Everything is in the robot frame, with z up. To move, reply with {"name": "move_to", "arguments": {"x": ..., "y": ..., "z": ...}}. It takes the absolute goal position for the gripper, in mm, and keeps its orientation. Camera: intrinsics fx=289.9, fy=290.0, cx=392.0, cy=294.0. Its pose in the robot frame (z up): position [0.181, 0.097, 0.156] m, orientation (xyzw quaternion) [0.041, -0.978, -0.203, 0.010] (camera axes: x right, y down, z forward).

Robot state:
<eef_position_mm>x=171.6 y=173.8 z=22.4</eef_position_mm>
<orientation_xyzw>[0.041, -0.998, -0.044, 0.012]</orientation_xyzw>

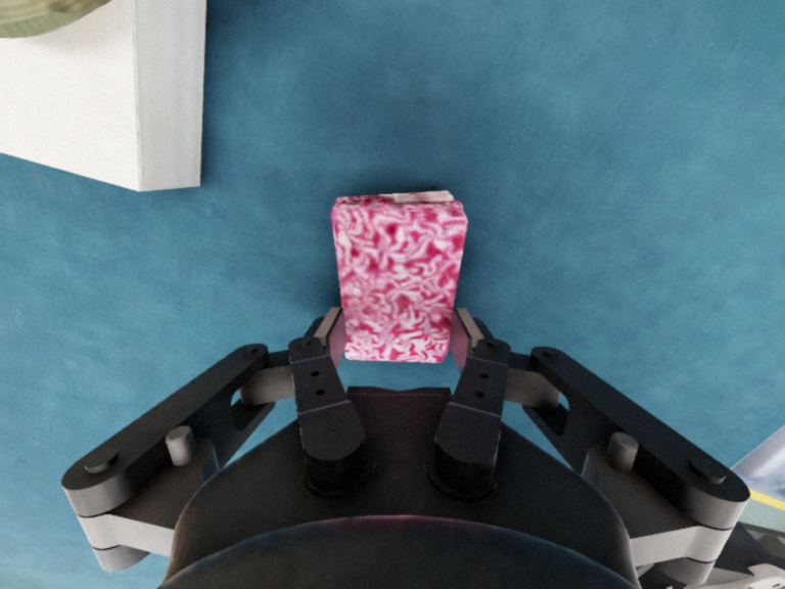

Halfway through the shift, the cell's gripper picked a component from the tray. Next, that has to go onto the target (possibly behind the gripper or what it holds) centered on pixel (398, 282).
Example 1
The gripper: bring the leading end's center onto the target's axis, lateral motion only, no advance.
{"name": "move_to", "arguments": {"x": 171.5, "y": 173.3, "z": 22.4}}

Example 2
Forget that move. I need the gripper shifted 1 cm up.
{"name": "move_to", "arguments": {"x": 171.6, "y": 173.8, "z": 32.4}}
